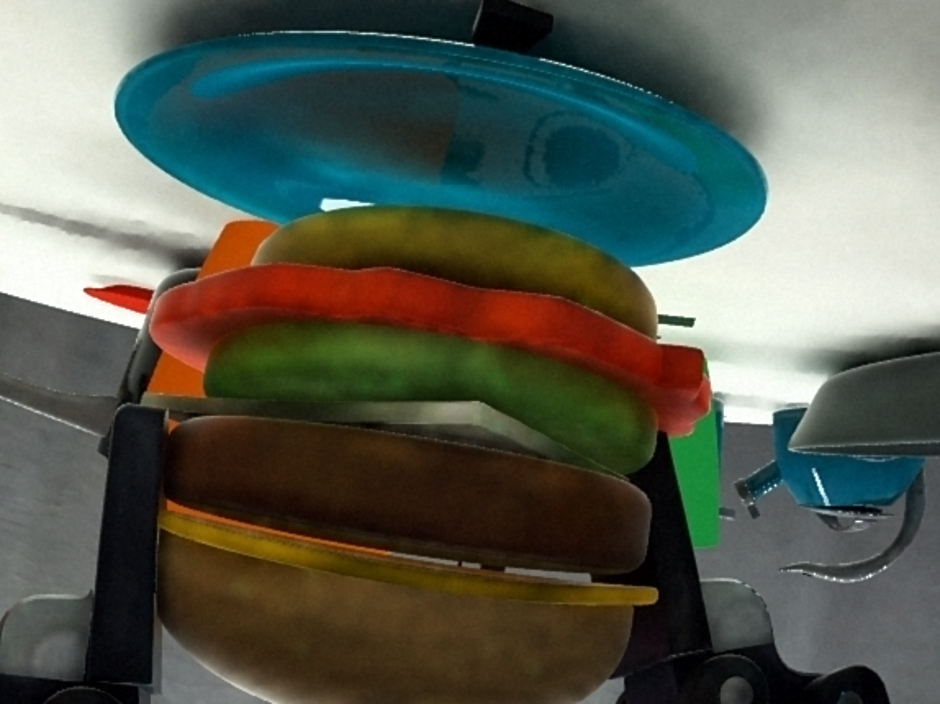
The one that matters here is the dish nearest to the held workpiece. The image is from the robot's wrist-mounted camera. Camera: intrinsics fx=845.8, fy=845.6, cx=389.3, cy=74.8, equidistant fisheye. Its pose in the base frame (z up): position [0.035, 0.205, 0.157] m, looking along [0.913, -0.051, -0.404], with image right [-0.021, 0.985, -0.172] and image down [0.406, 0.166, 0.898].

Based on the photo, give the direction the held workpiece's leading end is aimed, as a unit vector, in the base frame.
[0.16, 0.00, -0.99]

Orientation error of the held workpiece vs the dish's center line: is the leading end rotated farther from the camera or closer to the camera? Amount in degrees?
9 deg farther

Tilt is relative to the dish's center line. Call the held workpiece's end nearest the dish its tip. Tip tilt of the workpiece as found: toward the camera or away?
As found, the tip is tilted 9° away from the camera.

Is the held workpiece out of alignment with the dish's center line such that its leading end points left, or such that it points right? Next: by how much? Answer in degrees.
0 deg

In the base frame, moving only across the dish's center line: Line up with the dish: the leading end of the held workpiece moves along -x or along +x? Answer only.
-x

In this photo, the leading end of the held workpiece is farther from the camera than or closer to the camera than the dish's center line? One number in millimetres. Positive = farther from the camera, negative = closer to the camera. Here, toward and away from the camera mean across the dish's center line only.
+4

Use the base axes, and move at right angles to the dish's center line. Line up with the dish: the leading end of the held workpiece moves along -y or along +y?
-y

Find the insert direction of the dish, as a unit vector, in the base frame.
[0.00, 0.00, -1.00]

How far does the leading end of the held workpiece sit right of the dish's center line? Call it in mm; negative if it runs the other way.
+5

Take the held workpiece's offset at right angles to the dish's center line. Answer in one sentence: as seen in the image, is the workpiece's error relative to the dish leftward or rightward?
Its error is rightward.
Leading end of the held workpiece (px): (453, 282)
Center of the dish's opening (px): (433, 194)
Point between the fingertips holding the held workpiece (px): (390, 406)
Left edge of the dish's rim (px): (152, 146)
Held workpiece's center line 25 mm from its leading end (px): (428, 443)
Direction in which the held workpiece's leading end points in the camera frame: [0.17, -0.82, 0.54]
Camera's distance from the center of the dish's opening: 12.9 cm
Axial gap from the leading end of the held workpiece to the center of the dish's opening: 12 mm
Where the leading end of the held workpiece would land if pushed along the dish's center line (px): (465, 205)
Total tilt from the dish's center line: 9 deg
